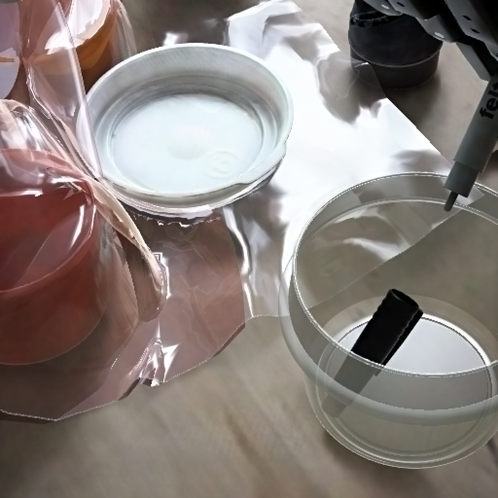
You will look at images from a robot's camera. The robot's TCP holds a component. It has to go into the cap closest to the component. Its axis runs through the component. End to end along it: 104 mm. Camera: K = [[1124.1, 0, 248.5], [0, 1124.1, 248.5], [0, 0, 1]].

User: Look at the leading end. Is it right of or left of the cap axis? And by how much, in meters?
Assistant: left, 0.0047 m

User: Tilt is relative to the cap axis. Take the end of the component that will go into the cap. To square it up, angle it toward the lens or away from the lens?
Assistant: Away from the lens

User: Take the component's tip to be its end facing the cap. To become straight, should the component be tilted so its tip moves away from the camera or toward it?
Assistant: It should be tilted so its tip moves away from the camera.

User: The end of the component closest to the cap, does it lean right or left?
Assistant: It leans right.

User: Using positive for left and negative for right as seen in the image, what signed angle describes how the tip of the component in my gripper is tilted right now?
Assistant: -8°

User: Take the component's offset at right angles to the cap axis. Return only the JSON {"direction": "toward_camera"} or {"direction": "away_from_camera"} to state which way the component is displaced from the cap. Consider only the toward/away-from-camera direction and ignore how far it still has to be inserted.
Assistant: {"direction": "toward_camera"}

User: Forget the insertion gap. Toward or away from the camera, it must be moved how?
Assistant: Away from the camera

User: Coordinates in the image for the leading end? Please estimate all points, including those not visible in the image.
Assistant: (445, 211)

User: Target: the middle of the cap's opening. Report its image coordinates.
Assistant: (405, 298)

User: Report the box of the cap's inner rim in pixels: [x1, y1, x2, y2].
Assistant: [392, 289, 417, 307]

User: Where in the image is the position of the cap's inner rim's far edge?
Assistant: (406, 295)

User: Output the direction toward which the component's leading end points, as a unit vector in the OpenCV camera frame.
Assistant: [-0.41, 0.90, 0.11]

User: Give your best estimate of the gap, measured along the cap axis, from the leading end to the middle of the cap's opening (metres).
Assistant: 0.0342 m

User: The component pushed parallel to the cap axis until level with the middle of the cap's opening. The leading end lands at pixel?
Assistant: (392, 293)
